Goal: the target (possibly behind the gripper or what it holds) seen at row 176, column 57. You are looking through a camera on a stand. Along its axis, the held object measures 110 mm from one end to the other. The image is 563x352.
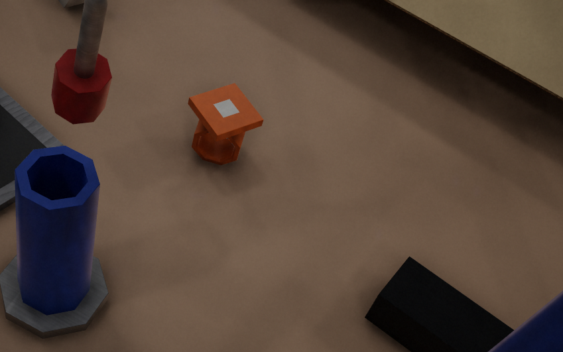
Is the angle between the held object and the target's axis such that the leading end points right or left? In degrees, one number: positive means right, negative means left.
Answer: -3
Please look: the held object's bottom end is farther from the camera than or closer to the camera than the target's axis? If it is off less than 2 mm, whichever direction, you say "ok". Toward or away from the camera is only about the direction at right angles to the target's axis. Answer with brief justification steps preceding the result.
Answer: Leading end at (78, 102), target at (57, 176)
Gap along the axis ≈ 30.5 mm
Pushed straight in, it lands at (74, 156)
Its miss has a component of 21.2 px farther from the camera
Scale that way ≈ 2.0 px/mm
Offset = 21.2 / 2.0 = 10.6 mm
Final answer: farther
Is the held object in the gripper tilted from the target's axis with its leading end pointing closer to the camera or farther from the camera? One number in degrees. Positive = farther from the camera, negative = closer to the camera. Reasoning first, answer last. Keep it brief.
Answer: If it were straight, the held object would be seen about 44° from end-on
It's seen about 32° from end-on
Its rear end leans 44 - 32 = 12° closer to the camera, so its leading end points farther from the camera
Final answer: 12
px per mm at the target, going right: 2.7
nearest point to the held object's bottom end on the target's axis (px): (59, 122)
